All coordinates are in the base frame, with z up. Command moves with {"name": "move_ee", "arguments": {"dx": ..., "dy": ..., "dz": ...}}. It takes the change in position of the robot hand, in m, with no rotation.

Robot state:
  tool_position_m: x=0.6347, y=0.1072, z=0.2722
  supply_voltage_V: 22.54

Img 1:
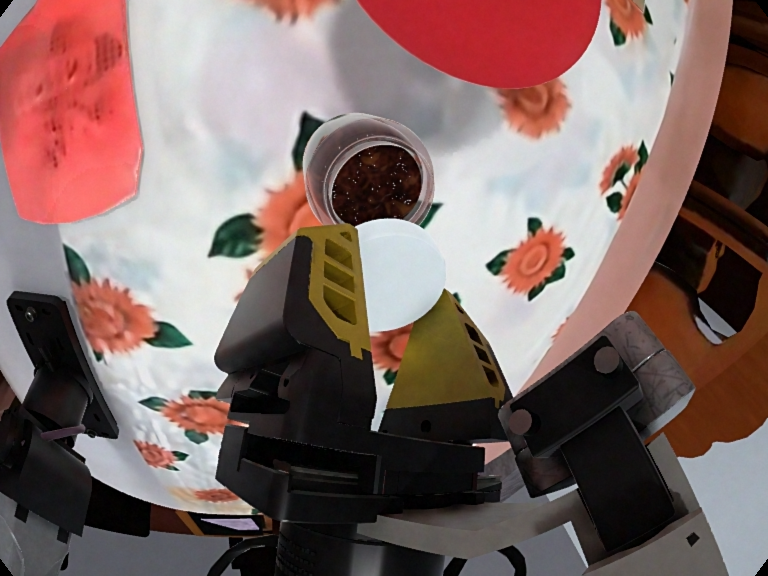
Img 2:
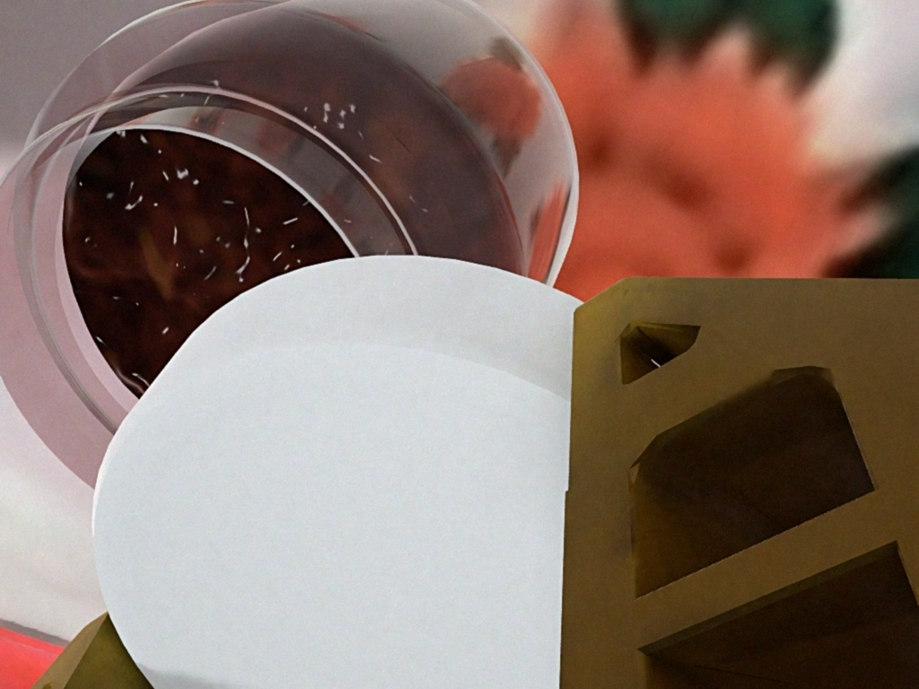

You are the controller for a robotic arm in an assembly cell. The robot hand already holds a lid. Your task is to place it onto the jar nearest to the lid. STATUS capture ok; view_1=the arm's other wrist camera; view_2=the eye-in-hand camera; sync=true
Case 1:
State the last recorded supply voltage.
22.54 V
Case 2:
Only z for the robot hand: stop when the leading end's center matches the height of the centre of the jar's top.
{"name": "move_ee", "arguments": {"dx": 0.0000, "dy": 0.0000, "dz": -0.0129}}
